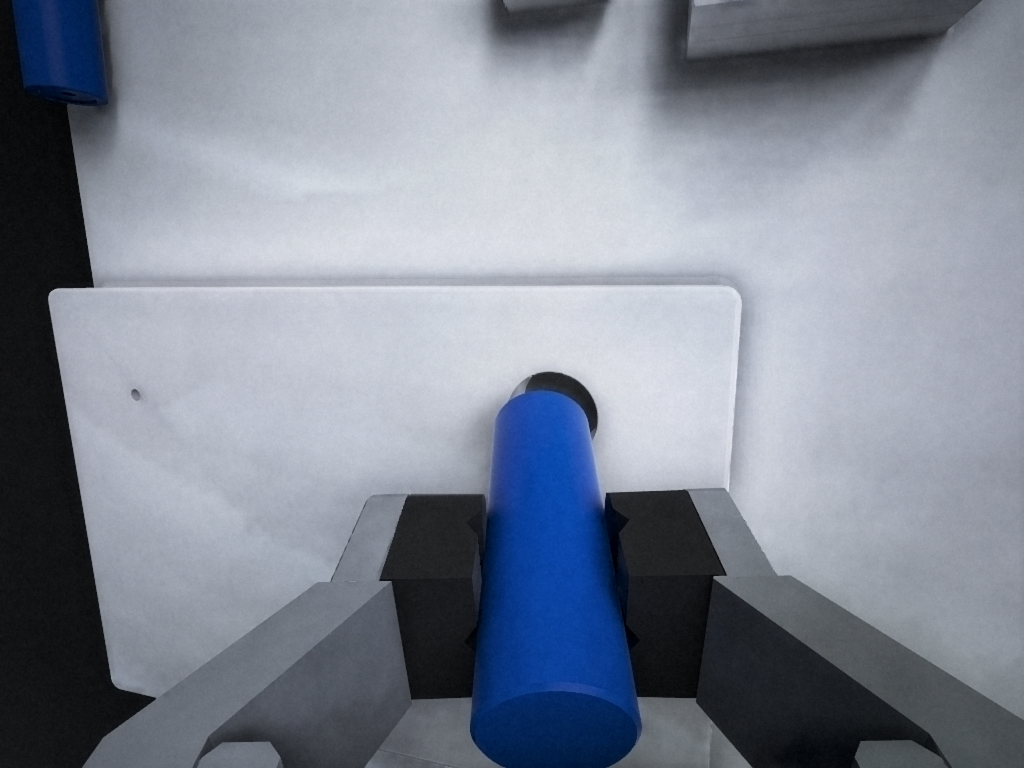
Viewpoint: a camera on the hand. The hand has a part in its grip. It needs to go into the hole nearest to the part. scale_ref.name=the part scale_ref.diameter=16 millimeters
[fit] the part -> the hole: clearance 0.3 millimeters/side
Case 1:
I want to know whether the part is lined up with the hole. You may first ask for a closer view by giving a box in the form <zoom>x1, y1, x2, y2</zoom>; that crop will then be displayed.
<zoom>160, 178, 750, 768</zoom>
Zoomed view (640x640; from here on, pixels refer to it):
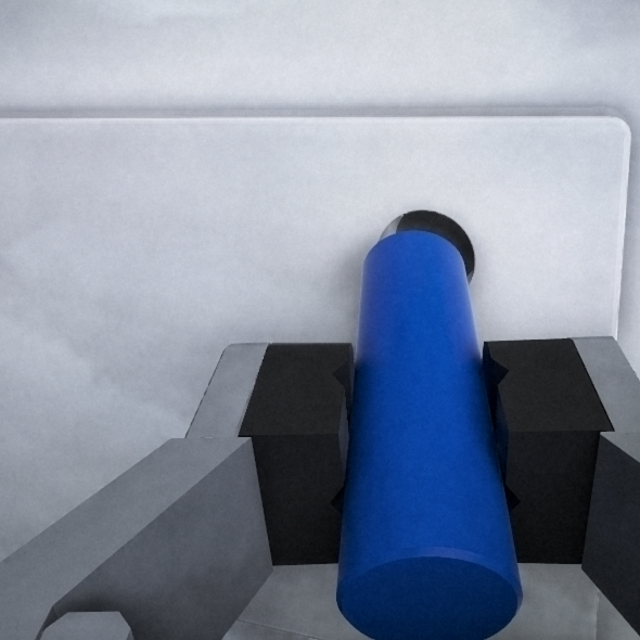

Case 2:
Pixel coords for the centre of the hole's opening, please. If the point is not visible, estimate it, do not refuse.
(423, 260)

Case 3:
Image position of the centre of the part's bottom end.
(413, 272)

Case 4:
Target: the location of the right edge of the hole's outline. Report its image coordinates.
(474, 263)

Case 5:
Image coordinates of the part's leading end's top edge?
(414, 228)

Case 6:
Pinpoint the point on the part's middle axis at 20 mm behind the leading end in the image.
(417, 364)

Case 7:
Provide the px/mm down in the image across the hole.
5.7

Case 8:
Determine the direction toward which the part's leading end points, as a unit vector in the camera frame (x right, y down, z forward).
[0.02, -0.51, 0.86]

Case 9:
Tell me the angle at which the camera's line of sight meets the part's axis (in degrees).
36

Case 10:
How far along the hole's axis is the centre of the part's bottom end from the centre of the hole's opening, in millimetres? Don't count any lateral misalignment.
7.9 mm

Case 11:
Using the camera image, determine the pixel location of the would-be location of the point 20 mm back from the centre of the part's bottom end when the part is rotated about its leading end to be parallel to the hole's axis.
(379, 315)

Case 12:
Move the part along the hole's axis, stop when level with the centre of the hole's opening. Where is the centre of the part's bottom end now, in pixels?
(423, 260)

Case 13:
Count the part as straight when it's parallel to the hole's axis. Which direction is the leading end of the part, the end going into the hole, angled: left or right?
left

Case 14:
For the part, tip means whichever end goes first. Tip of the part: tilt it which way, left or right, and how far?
13° to the right

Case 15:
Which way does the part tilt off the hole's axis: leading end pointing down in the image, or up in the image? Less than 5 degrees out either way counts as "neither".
up

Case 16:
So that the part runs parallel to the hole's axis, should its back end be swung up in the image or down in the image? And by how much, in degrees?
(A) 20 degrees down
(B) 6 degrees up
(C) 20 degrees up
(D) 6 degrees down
C
